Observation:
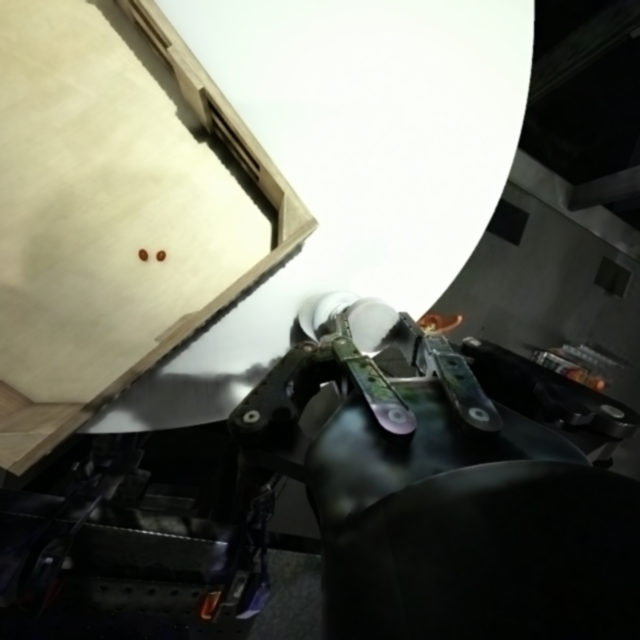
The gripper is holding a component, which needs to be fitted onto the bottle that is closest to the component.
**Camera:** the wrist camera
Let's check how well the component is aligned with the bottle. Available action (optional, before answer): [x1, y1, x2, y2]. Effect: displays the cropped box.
[310, 280, 410, 380]
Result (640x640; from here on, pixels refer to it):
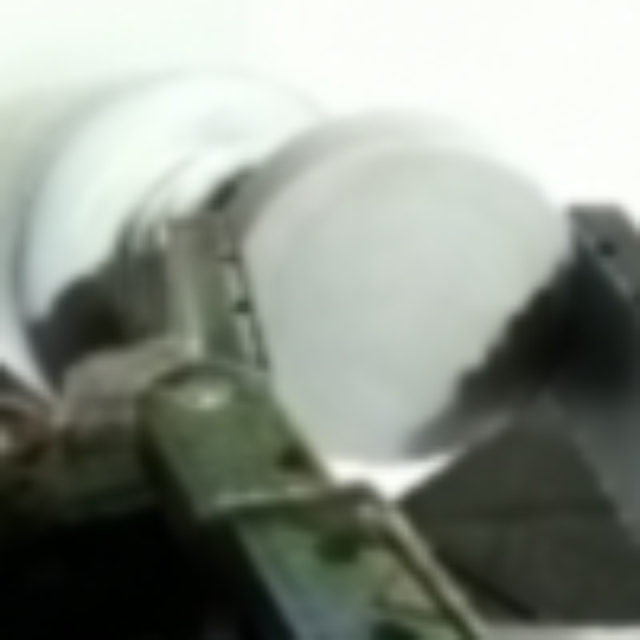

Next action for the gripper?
Swing the component's rear end 21° up in the image and 10° away from the camera, pivoting on its leading end. Shift the component 5.7 mm down in the image and 4.7 mm towards the camera. Then guide it straight on.

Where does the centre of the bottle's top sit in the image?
[292, 296]

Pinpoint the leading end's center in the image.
[381, 271]

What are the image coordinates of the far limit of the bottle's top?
[415, 330]

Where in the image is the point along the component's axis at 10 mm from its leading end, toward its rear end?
[399, 309]

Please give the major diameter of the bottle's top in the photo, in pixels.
287 px

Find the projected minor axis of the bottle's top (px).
257 px

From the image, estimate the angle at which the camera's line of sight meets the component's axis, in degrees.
28°

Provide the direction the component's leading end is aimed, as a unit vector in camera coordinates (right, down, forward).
[-0.01, -0.41, 0.91]

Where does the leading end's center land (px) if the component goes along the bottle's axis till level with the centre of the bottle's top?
[339, 261]
